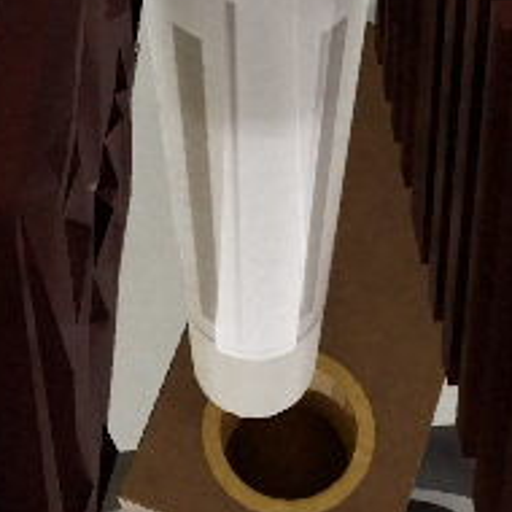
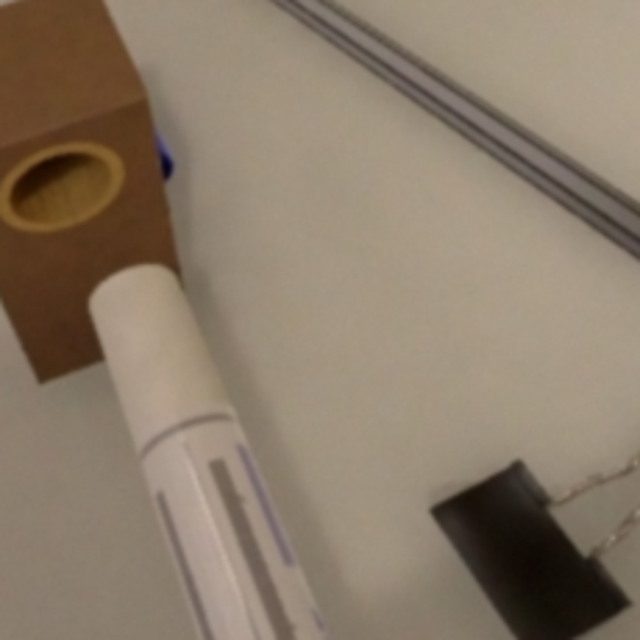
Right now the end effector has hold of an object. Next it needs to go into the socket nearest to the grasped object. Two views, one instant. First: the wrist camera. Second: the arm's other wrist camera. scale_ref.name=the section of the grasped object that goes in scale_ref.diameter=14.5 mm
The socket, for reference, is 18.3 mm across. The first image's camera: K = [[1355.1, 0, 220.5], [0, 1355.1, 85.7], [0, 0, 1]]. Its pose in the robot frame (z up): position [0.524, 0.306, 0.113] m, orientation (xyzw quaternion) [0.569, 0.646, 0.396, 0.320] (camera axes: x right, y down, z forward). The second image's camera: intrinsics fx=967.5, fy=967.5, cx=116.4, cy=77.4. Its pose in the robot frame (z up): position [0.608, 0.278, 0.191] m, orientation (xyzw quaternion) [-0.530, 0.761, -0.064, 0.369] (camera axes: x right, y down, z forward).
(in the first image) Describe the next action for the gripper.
Shift the object 4.5 mm right and 2.6 mm toward the bottom of the picture. Then push it straight in.
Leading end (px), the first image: (254, 358)
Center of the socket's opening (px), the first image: (288, 429)
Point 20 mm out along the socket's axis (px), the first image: (291, 386)
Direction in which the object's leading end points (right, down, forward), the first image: [0.02, 0.47, 0.88]
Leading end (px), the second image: (131, 290)
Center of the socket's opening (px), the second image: (61, 189)
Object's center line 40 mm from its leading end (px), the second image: (227, 544)
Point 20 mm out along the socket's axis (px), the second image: (95, 284)
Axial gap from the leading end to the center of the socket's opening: 22.9 mm
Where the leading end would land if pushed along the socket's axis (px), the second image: (89, 182)
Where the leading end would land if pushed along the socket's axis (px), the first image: (254, 410)
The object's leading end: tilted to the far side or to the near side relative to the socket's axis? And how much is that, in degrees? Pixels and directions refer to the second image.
Far side, 1 degree
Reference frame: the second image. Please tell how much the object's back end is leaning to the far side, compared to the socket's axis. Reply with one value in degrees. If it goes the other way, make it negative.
-1
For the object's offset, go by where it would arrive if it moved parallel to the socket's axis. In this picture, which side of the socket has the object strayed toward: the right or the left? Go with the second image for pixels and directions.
It has strayed toward the right.
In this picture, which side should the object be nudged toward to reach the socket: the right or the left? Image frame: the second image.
It should be nudged toward the left.
